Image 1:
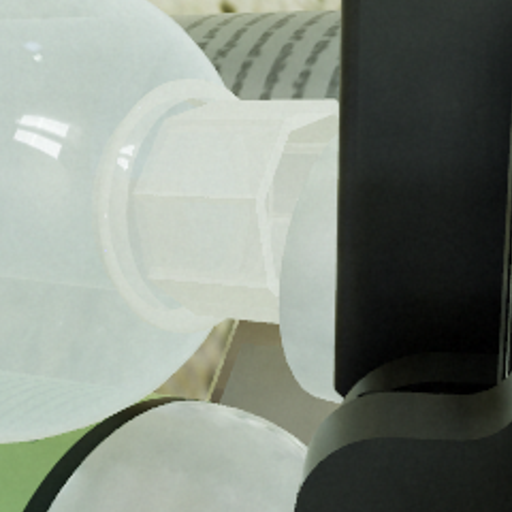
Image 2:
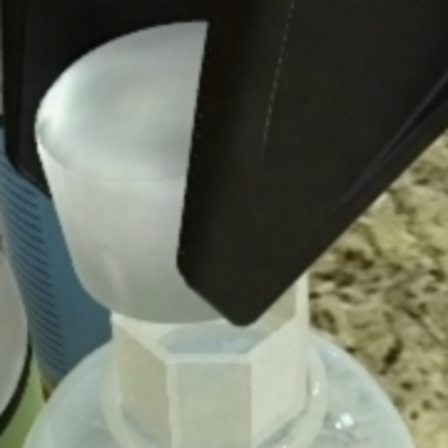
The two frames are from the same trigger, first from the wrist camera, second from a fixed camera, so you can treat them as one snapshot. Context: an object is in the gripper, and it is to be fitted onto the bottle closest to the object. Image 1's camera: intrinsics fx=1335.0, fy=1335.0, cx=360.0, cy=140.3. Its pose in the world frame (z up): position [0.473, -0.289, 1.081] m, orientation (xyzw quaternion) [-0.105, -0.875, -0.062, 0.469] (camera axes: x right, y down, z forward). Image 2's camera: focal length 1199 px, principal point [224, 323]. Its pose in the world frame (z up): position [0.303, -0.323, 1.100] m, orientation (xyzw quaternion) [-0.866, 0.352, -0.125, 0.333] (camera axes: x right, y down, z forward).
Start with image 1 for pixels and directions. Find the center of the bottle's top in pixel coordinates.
[325, 211]
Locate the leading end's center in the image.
[354, 256]
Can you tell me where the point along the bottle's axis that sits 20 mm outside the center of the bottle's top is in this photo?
[497, 219]
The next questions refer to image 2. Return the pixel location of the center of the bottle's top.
[210, 289]
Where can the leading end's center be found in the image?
[199, 234]
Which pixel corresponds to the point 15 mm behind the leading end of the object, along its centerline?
[174, 125]
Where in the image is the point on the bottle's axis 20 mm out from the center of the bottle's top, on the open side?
[205, 152]
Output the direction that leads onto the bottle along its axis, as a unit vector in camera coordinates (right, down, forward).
[0.02, 0.66, 0.75]
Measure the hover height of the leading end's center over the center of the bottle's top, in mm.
4.4 mm
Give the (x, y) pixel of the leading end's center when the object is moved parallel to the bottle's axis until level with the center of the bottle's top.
[201, 262]
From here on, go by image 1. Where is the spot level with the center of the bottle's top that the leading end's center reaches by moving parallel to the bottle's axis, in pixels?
[318, 253]
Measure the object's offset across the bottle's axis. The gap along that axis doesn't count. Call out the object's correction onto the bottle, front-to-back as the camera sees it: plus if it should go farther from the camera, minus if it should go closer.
+0.7 mm
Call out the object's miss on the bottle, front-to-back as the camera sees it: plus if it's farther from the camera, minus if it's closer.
-0.7 mm
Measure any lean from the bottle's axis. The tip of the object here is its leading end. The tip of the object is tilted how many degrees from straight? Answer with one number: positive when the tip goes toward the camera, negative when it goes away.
+6°
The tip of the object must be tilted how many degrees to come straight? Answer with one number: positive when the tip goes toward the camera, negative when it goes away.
-6°
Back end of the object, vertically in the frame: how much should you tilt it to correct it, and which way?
7°, up
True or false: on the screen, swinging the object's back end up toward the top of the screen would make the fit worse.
False
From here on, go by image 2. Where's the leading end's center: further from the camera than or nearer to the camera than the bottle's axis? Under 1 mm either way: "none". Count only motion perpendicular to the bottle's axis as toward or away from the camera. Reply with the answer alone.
Further
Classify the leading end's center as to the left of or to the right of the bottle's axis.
Left
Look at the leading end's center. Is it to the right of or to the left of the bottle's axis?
Left
